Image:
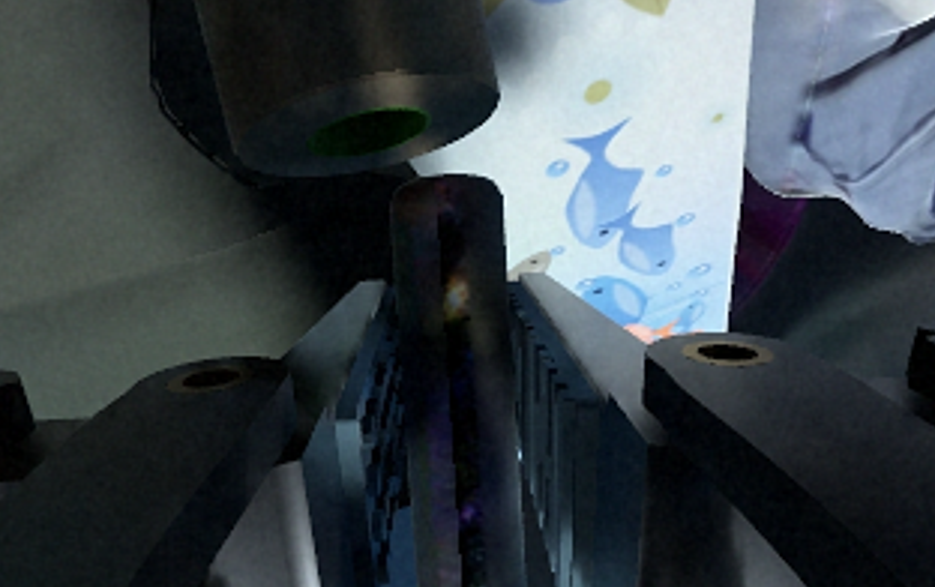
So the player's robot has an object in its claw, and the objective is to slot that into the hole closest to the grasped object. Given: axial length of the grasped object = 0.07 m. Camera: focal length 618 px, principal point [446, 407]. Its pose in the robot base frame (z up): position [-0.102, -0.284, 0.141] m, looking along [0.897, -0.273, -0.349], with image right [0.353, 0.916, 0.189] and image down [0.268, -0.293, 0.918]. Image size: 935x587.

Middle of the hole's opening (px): [370, 134]
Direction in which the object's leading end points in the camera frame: [-0.05, -1.00, -0.07]
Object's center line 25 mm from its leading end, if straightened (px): [479, 346]
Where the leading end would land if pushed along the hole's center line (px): [428, 110]
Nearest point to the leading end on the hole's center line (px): [387, 210]
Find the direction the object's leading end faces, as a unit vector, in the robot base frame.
[-0.35, 0.26, -0.90]
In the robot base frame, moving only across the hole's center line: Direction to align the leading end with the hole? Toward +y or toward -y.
-y
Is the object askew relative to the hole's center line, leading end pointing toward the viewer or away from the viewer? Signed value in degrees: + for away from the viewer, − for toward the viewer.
4
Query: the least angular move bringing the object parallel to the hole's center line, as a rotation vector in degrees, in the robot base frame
[-7, 6, 5]
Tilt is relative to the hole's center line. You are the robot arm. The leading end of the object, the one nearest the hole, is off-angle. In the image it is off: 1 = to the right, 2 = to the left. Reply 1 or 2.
1
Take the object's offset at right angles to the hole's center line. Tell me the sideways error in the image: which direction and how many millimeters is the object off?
Right, 9.8 mm
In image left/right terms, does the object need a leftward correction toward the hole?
Yes
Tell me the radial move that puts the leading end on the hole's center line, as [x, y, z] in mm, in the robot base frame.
[1.7, -10.6, -2.3]
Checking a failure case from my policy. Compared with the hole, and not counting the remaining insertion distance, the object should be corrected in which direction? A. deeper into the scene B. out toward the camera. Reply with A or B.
A
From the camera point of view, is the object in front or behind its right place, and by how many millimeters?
In front, 5.0 mm
